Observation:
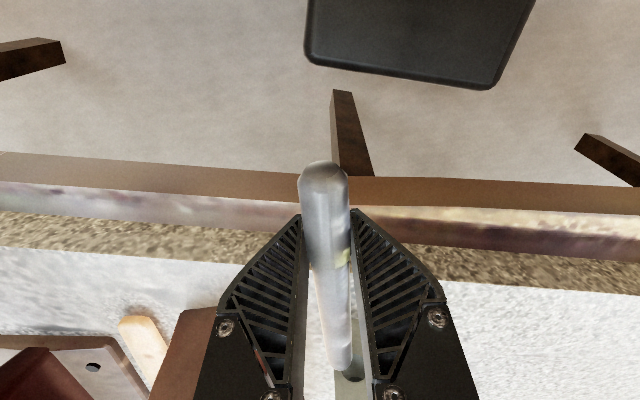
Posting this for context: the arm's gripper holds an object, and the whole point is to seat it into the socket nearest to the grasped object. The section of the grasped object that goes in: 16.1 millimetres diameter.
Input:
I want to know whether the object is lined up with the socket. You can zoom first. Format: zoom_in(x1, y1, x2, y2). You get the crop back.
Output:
zoom_in(280, 260, 420, 400)
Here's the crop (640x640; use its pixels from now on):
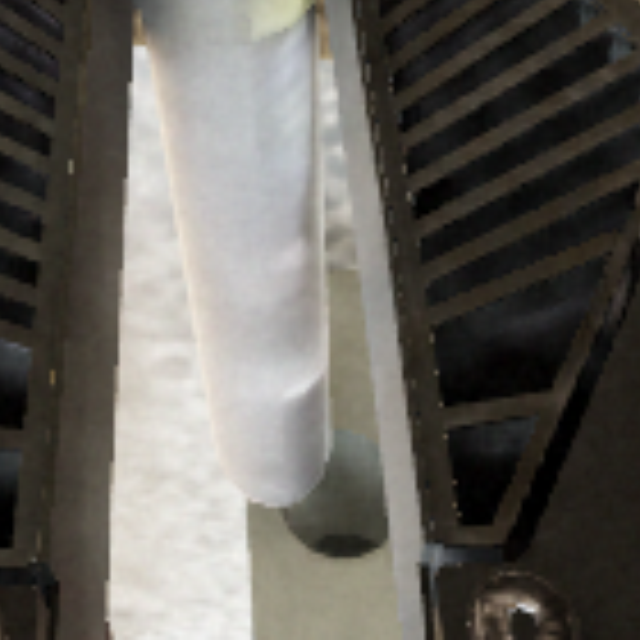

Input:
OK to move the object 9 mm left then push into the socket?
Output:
Not yet. That move goes the wrong way. Tilt the object's tail end 4° farther from the camera, pivoting on its leading end. Move the object 9 mm right. Then slide it straight in.

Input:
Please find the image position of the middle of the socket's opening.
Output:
(340, 492)

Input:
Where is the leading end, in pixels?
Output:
(273, 453)

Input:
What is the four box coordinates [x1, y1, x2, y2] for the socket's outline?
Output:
[277, 430, 404, 559]

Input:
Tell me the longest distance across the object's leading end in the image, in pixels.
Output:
111 px

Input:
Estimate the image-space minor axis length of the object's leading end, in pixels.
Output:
104 px

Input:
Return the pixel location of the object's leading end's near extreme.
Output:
(277, 510)

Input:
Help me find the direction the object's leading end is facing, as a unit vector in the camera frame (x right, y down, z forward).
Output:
[0.09, 0.78, 0.62]

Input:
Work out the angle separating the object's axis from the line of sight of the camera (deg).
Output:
24°

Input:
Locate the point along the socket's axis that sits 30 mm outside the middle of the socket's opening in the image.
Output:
(333, 375)

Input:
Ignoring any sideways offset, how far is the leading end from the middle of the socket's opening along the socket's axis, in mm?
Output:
12 mm

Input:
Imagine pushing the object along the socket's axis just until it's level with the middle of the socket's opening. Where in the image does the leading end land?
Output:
(278, 496)

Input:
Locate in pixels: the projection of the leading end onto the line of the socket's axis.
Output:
(337, 448)
